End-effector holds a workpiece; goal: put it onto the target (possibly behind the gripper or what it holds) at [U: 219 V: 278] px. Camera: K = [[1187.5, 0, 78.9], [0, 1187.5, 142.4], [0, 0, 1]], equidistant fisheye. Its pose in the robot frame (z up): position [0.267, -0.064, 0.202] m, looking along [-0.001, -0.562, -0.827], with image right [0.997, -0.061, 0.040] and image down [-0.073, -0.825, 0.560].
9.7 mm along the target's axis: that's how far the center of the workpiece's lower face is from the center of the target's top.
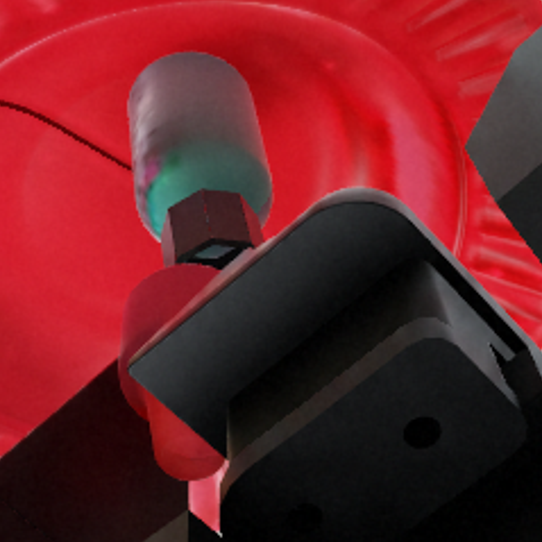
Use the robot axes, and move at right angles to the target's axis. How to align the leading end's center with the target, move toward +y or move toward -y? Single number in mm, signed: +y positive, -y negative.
-0.6
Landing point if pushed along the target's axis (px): (185, 278)

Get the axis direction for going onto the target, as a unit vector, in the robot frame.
[0.00, 0.00, -1.00]

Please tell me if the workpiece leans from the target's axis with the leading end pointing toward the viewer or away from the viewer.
Away

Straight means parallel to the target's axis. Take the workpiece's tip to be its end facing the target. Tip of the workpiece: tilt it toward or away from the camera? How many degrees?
Toward, 11°
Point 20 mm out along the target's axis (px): (237, 366)
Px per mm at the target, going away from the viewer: 4.6

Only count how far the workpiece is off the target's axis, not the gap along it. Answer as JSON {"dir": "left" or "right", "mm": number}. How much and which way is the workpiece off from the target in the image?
{"dir": "left", "mm": 5.5}

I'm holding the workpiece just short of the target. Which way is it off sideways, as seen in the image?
Left.
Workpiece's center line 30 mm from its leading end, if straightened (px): (216, 467)

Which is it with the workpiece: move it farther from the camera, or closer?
Move it farther from the camera, 1.4 mm.

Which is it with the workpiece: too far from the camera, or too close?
Too close to the camera, 1.4 mm.

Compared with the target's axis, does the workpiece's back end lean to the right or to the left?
Left

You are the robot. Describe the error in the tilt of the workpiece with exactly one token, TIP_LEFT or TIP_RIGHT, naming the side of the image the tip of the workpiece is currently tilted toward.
TIP_RIGHT
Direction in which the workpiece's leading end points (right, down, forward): [0.06, -0.40, 0.91]
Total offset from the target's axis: 5.6 mm
